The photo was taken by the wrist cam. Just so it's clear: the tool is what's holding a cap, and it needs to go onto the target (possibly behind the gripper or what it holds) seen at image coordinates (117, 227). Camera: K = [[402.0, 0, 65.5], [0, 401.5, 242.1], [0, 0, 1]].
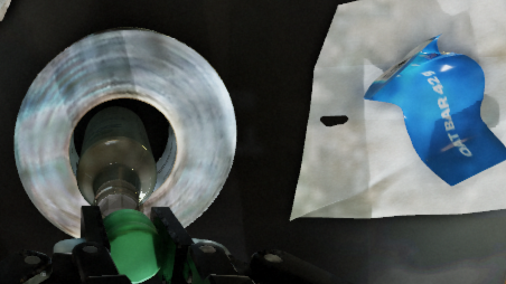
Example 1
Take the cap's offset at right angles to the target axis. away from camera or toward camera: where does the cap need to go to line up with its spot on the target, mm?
away from camera, 3 mm

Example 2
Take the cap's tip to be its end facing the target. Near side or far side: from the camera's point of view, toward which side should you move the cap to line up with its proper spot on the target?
Far side

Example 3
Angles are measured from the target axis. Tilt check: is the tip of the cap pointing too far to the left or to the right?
left

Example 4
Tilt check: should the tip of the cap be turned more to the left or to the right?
right

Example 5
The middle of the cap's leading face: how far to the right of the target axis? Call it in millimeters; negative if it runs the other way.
3

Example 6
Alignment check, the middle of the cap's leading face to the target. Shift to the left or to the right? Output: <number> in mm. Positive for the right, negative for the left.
-3
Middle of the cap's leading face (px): (124, 236)
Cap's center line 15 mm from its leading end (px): (131, 253)
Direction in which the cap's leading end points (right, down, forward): [-0.04, -0.46, 0.89]
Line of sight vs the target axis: 27°
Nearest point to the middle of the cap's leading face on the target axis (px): (118, 243)
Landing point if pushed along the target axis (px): (123, 220)
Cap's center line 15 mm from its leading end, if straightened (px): (125, 254)
